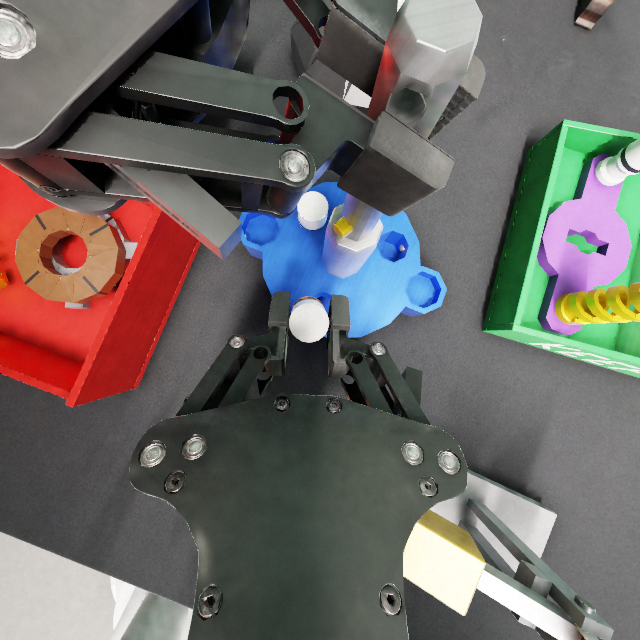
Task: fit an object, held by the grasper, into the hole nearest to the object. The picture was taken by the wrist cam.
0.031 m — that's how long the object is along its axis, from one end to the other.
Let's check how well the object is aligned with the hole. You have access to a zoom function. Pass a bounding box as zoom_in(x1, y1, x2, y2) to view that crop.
zoom_in(250, 260, 350, 360)
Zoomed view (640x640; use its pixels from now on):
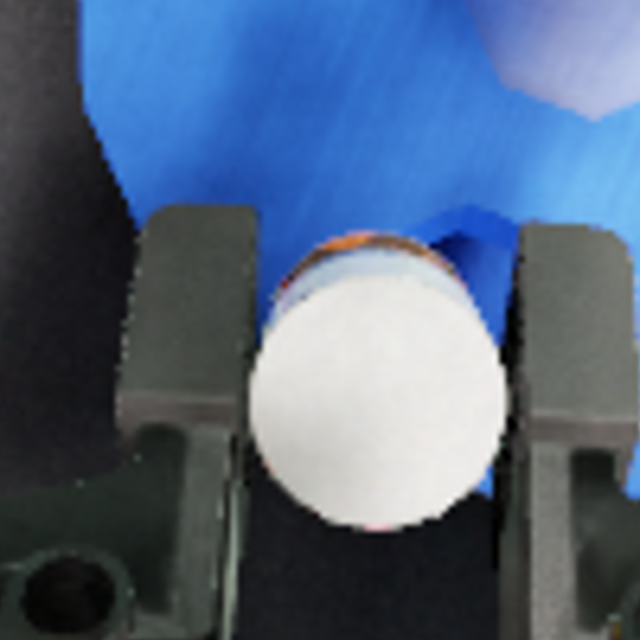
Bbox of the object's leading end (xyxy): [268, 229, 476, 434]
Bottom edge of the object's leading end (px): [371, 435]
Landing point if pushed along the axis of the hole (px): [373, 347]
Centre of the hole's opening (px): [469, 306]
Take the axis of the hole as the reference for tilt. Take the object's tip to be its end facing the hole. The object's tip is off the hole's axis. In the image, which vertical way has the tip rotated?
Up
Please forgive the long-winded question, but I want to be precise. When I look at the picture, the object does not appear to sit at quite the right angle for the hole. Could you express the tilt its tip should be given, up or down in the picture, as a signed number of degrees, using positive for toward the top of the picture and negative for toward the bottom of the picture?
-14°
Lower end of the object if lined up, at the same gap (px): [478, 289]
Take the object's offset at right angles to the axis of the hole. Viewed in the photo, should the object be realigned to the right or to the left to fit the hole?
Right
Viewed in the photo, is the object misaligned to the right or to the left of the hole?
Left
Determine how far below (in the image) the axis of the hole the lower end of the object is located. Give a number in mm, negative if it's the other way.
4
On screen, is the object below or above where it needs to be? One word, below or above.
below
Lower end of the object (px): [372, 333]
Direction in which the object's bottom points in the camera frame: [-0.06, -0.18, 0.98]
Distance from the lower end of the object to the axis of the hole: 10 mm
